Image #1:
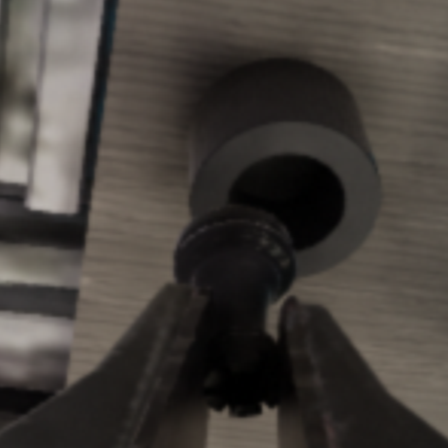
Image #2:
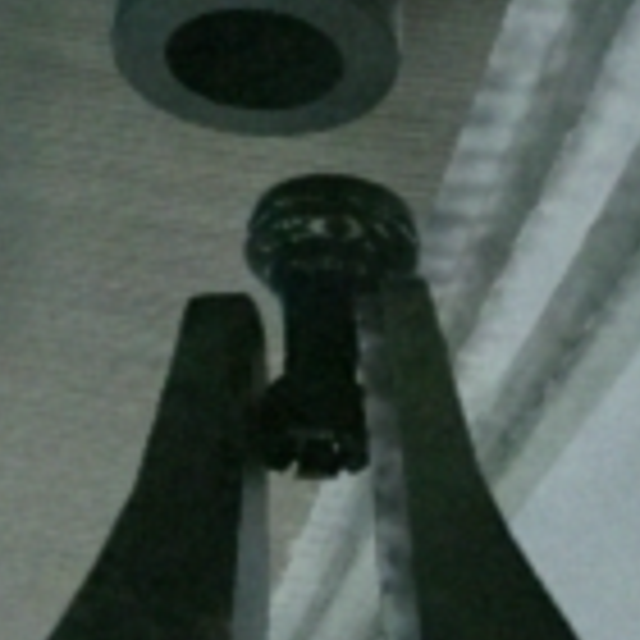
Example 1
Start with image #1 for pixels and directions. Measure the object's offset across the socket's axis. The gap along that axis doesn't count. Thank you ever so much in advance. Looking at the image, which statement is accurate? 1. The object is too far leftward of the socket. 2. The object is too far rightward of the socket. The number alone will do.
1
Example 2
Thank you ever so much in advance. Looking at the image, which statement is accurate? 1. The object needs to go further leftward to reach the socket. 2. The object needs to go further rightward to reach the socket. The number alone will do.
2
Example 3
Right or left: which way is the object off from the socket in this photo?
It's off to the left.
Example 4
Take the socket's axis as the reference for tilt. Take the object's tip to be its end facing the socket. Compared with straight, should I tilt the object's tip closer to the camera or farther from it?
Farther from the camera.
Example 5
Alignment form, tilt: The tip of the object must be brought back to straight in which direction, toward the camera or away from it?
The tip must be brought back 6° away from the camera.
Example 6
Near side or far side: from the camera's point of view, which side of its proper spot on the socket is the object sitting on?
Near side
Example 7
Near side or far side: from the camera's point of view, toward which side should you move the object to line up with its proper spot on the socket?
Far side
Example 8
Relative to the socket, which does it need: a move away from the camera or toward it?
away
